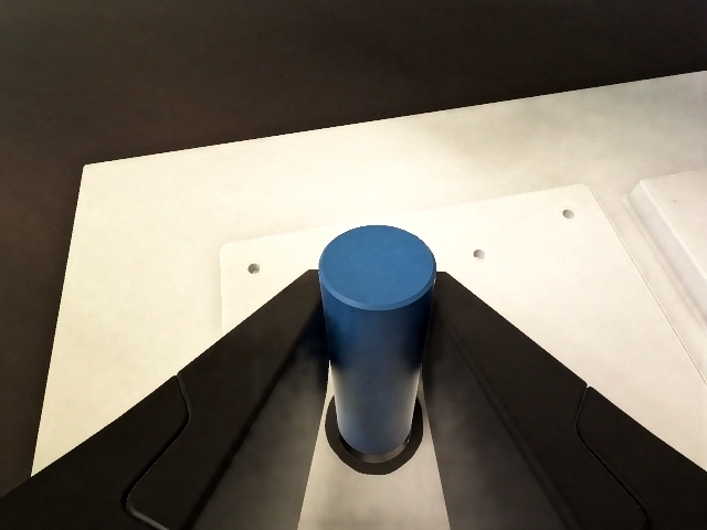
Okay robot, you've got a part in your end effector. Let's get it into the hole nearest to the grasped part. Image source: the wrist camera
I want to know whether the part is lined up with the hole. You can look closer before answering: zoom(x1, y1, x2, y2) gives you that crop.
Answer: zoom(260, 200, 540, 480)
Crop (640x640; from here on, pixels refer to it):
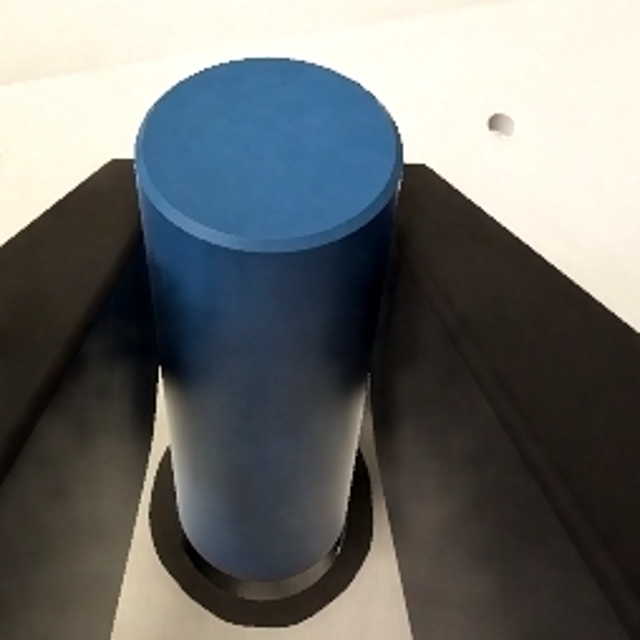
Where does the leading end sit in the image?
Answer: (261, 497)
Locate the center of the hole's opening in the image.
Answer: (261, 505)
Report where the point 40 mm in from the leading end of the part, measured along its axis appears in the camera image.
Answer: (266, 235)
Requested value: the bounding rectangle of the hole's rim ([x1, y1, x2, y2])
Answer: [174, 418, 348, 600]
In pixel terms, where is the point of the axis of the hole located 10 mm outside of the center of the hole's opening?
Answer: (263, 484)
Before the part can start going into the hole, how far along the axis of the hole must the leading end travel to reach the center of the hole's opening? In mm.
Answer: Can't tell exactly from nearly end-on: about 1 to 12 mm. A look from the side would help.
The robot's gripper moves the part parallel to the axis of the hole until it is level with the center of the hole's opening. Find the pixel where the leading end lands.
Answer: (261, 503)
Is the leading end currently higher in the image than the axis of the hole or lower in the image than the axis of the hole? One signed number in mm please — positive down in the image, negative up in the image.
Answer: 0
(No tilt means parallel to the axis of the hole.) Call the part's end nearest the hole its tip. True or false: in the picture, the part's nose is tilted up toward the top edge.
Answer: False
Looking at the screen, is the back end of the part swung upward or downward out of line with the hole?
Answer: upward
